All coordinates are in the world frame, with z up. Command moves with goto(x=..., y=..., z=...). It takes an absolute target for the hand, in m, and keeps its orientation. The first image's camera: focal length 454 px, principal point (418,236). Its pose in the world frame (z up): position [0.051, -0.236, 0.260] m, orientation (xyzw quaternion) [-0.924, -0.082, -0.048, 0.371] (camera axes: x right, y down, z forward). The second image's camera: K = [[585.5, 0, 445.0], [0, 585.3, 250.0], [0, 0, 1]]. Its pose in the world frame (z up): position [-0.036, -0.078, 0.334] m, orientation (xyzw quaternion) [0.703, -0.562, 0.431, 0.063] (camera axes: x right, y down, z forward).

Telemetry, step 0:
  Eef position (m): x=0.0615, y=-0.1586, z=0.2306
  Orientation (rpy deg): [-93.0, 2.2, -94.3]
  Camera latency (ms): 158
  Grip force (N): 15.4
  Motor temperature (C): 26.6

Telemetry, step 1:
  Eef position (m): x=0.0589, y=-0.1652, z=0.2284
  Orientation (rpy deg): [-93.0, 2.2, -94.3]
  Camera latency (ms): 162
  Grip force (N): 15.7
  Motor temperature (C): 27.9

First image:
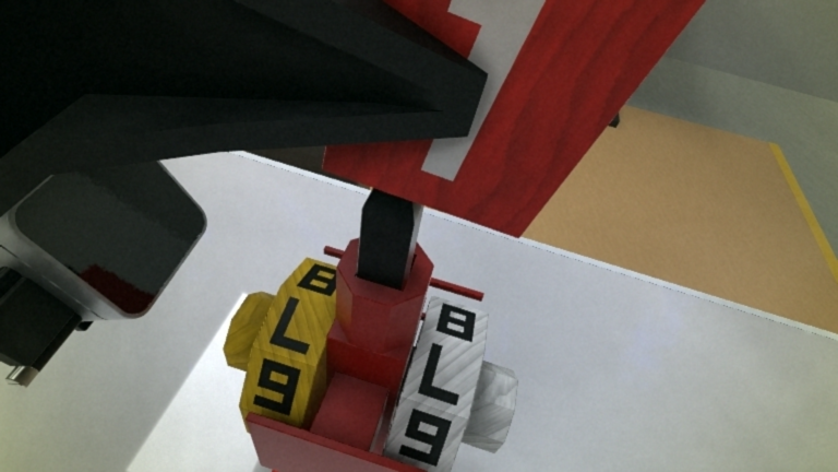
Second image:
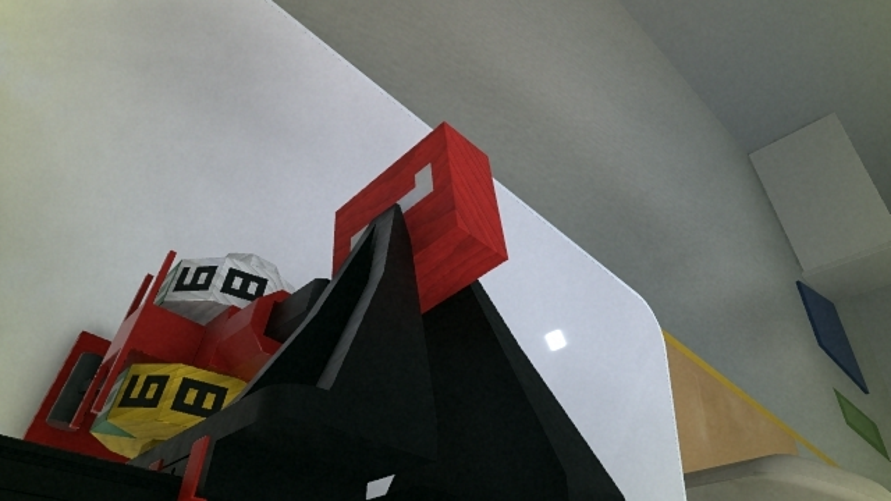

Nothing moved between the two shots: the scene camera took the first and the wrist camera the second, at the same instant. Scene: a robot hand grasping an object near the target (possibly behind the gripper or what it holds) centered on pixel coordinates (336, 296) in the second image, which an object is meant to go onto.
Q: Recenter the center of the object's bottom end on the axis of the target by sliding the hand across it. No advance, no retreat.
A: goto(x=0.0526, y=-0.1628, z=0.2284)

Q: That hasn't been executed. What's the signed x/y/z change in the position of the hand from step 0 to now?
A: x=-0.0026, y=-0.0066, z=-0.0022
